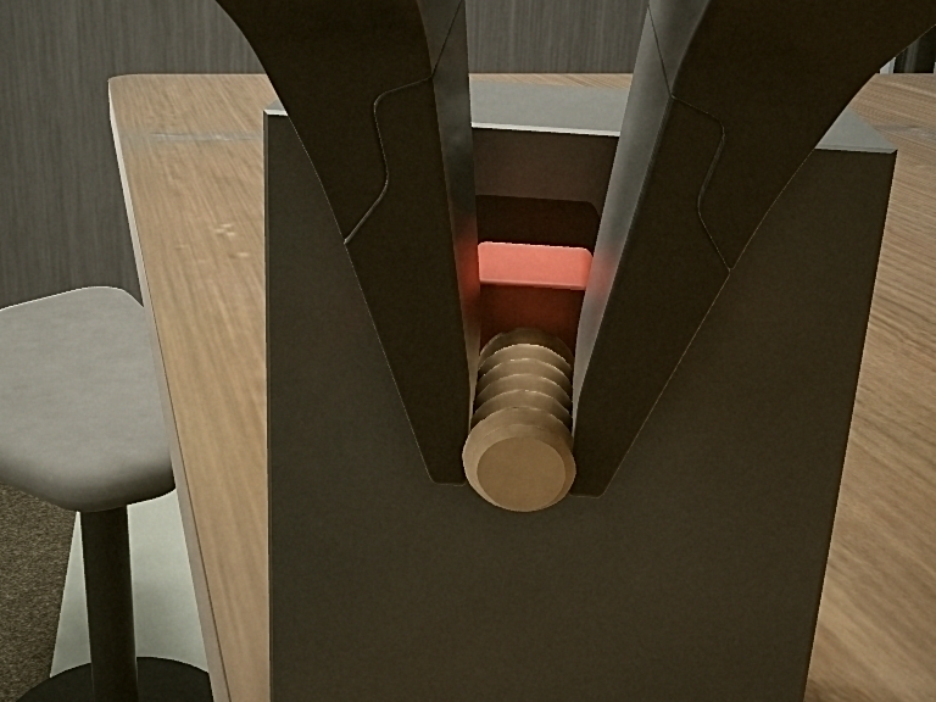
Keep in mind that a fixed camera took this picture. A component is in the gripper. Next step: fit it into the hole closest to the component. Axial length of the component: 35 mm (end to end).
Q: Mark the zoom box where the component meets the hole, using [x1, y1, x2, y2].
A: [270, 30, 790, 550]
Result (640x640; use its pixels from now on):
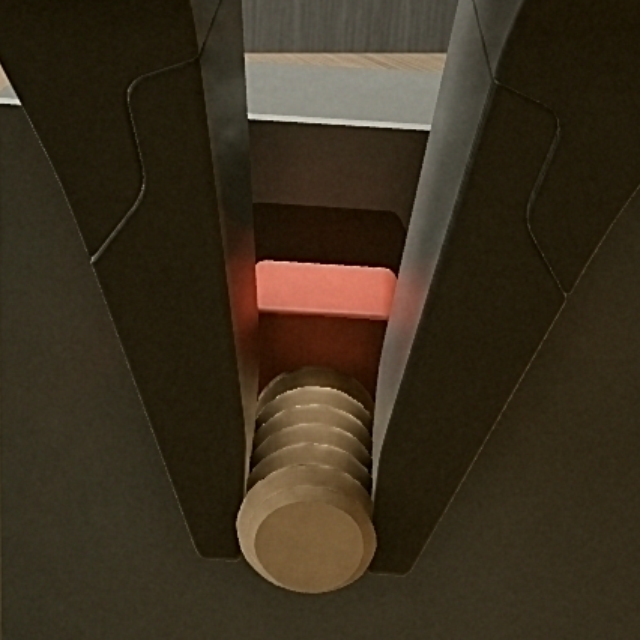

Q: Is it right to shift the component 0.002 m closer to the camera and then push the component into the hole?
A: Not yet. Swing the component's tail end 8° closer to the camera, pivoting on its leading end. Then make that move, and slide it straight in.

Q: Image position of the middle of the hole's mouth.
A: (315, 328)

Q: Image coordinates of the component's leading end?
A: (318, 364)

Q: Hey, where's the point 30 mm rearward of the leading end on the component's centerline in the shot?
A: (307, 516)

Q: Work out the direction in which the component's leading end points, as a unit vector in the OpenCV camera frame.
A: [0.08, -0.48, 0.87]

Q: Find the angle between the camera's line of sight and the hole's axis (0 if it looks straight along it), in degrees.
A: 18°

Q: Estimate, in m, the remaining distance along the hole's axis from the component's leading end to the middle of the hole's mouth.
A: 0.005 m

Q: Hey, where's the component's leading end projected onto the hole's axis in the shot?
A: (313, 341)

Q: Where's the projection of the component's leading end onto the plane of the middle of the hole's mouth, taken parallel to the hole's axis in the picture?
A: (320, 350)

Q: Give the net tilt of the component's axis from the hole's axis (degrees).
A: 8°
